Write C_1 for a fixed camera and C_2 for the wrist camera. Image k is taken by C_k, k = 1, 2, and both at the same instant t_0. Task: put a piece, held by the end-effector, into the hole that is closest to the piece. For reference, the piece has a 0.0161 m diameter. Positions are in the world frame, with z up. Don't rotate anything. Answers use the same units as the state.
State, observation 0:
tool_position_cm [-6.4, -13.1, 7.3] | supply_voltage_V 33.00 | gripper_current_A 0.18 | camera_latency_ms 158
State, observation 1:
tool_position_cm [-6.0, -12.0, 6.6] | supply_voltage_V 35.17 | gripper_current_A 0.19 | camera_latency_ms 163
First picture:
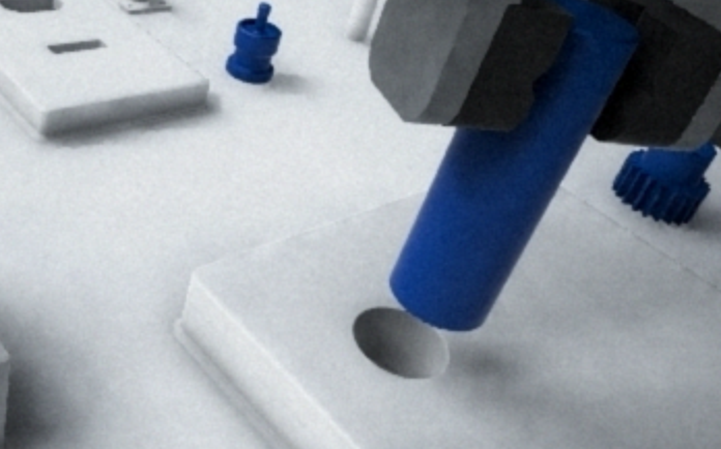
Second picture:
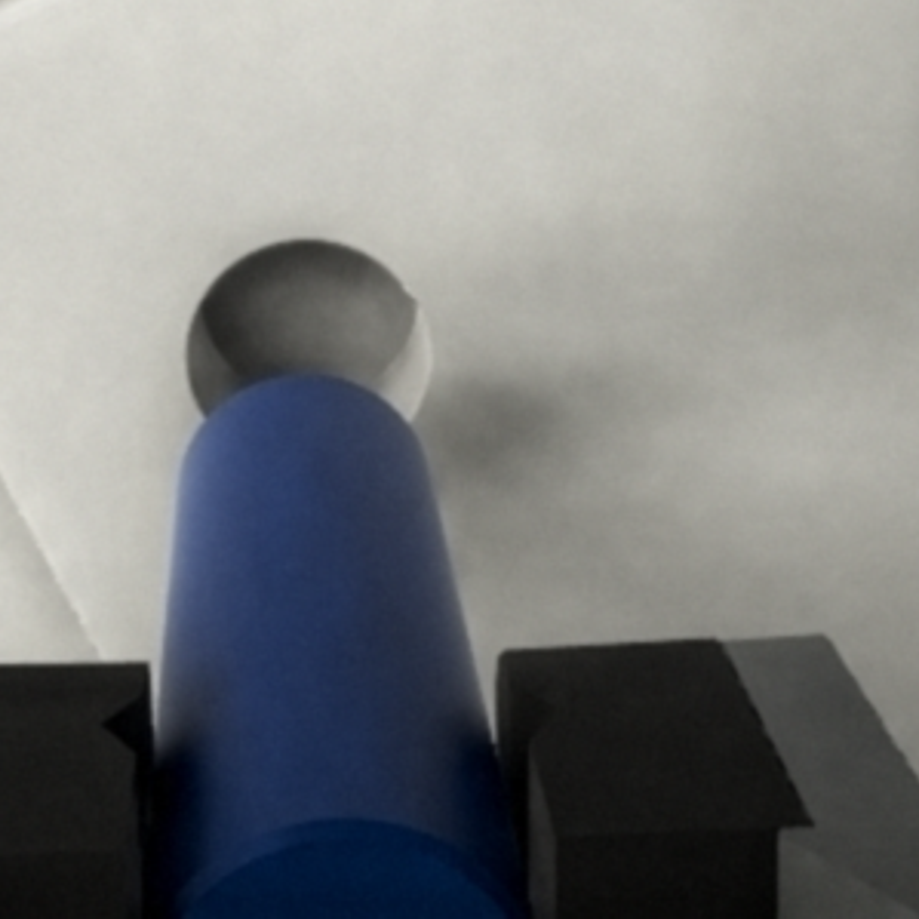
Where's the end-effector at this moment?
[-6.0, -12.0, 6.6]
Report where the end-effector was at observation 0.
[-6.4, -13.1, 7.3]
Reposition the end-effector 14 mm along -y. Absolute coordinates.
[-6.0, -13.4, 6.6]
